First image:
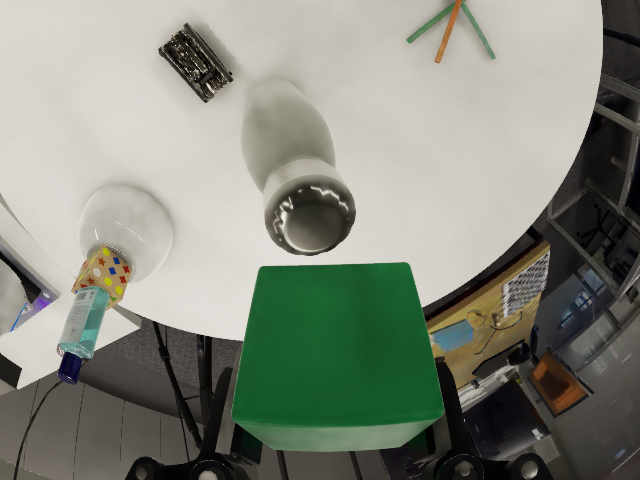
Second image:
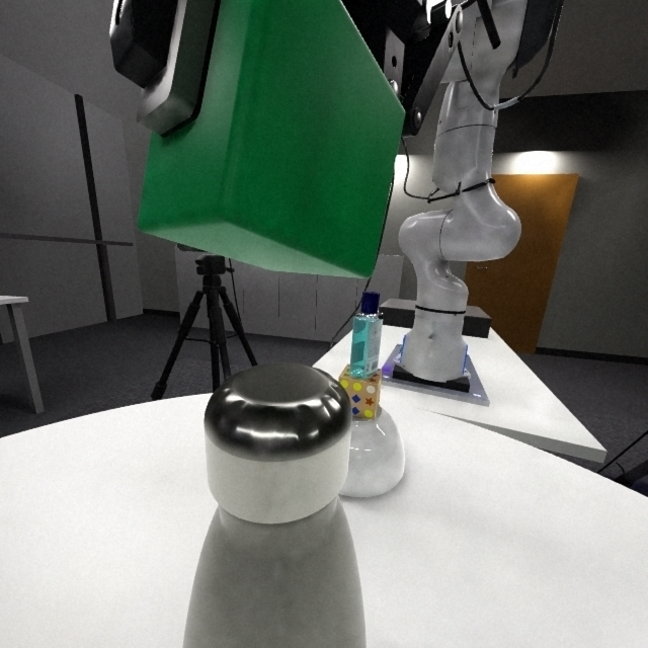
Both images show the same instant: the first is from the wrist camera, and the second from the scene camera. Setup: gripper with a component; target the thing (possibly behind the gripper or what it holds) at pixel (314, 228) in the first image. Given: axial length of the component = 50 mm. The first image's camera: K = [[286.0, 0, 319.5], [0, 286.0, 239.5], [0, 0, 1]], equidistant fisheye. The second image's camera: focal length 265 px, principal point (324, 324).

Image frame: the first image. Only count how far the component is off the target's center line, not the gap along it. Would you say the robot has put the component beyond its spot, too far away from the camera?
Yes

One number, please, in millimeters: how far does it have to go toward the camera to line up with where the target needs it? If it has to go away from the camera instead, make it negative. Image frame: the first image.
+11.3 mm

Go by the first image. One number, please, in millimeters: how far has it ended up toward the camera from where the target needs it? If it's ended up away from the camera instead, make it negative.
-11.3 mm

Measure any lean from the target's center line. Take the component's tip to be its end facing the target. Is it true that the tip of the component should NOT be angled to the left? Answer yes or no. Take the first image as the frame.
no

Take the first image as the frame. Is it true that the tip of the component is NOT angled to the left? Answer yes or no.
yes
